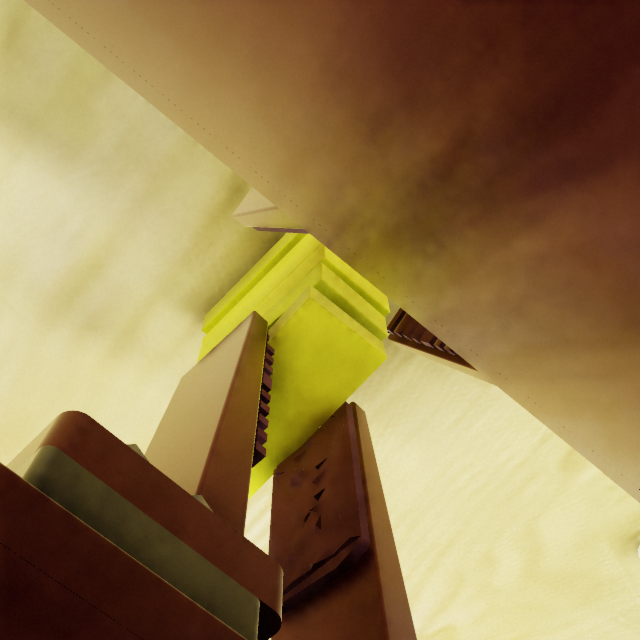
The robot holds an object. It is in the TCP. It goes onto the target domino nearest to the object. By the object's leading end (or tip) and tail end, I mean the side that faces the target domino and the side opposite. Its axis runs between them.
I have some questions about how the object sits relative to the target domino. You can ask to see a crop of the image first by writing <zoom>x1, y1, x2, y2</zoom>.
<zoom>100, 220, 490, 610</zoom>
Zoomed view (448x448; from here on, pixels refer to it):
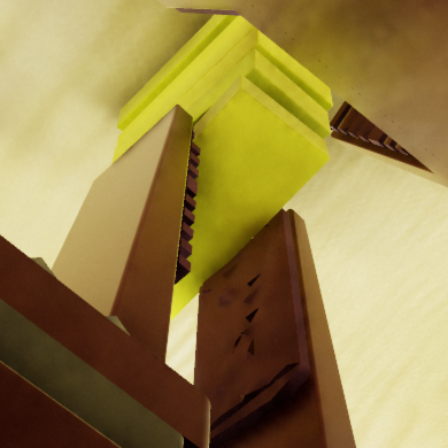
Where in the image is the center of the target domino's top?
(208, 173)
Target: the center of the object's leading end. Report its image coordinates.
(203, 194)
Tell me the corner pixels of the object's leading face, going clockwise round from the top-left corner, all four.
(240, 73), (326, 140), (170, 301), (86, 245)
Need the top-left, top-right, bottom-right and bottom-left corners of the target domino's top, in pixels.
(92, 209), (254, 66), (333, 134), (170, 263)
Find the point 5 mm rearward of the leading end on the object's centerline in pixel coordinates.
(202, 208)
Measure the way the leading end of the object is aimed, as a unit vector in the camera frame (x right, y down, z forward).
[-0.02, -0.39, 0.92]
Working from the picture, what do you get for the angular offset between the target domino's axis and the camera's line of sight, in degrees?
38
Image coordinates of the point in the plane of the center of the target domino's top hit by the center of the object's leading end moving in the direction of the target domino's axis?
(204, 173)
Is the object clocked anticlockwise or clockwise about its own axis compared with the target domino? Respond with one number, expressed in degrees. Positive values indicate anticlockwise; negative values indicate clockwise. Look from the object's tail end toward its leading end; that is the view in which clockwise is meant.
4
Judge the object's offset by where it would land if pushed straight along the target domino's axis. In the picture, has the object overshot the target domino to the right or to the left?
It has overshot to the left.
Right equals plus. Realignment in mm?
0.8 mm
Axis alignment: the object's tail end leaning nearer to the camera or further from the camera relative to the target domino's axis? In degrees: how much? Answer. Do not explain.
10° nearer
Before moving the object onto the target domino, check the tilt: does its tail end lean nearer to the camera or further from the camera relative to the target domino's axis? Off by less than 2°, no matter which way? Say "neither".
nearer
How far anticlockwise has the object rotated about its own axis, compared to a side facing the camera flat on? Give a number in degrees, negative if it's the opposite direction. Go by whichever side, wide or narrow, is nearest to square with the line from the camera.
-36
